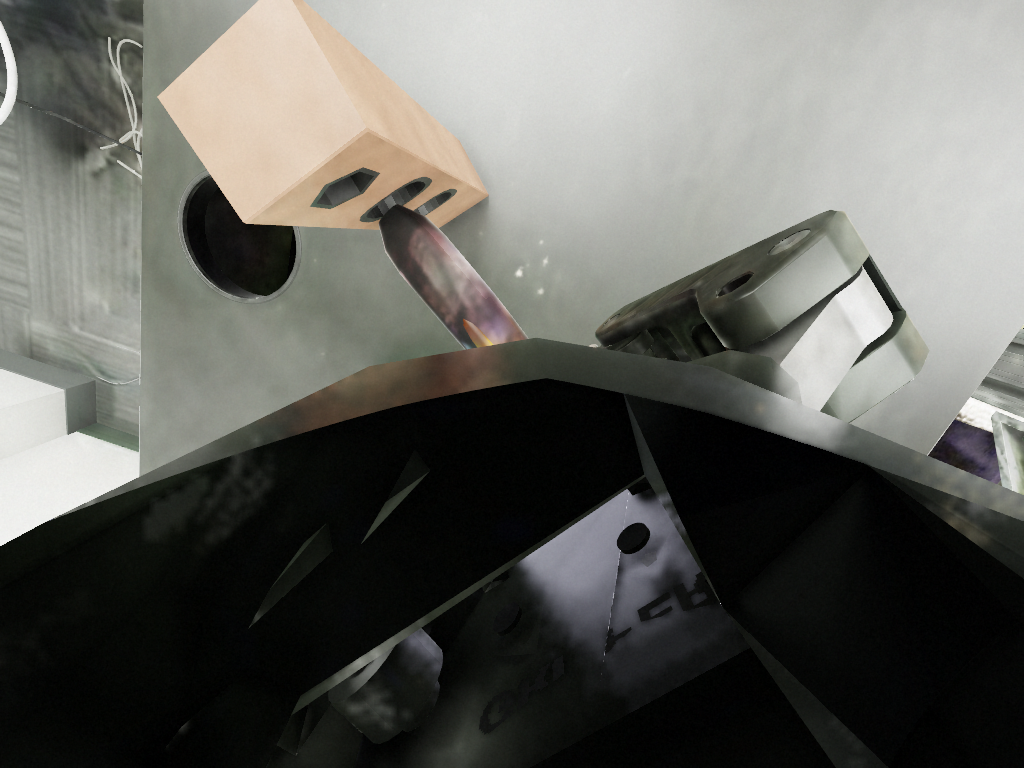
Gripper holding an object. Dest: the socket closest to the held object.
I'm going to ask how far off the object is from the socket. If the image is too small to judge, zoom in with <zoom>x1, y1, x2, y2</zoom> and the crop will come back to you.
<zoom>320, 150, 560, 390</zoom>
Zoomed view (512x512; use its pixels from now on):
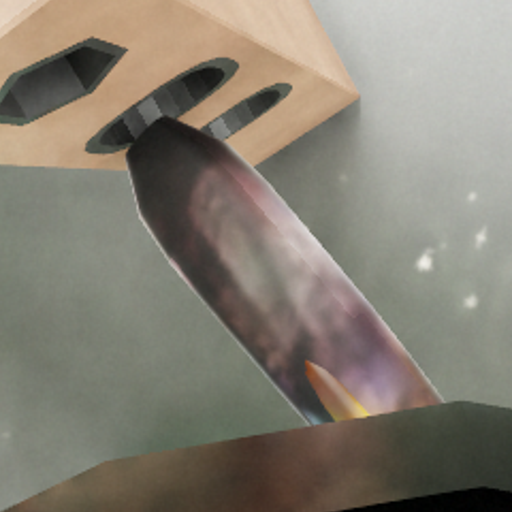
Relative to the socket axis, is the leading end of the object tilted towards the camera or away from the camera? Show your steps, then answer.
If it were straight, the object would be seen about 77° from end-on
It's seen about 66° from end-on
Its tail end leans 77 - 66 = 11° towards the camera, so its leading end points away from the camera
Final answer: Away
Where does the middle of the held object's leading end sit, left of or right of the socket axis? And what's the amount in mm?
4.5 mm left
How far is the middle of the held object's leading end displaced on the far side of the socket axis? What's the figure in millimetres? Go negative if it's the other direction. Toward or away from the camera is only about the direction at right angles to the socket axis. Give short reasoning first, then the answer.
Leading end at (150, 138), socket at (162, 108)
Gap along the axis ≈ 2.0 mm
Pushed straight in, it lands at (143, 127)
Its miss has a component of 7.1 px away from the camera
Scale that way ≈ 1.59 px/mm
Offset = 7.1 / 1.59 = 4.5 mm
Final answer: 4.5
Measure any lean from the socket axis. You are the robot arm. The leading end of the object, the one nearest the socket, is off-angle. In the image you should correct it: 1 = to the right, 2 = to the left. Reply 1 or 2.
1
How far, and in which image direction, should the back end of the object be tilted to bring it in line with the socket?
7° to the left
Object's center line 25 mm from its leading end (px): (240, 253)
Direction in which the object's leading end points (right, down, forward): [-0.62, -0.79, -0.04]
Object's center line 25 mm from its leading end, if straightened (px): (228, 268)
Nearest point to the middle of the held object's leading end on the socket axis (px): (169, 119)
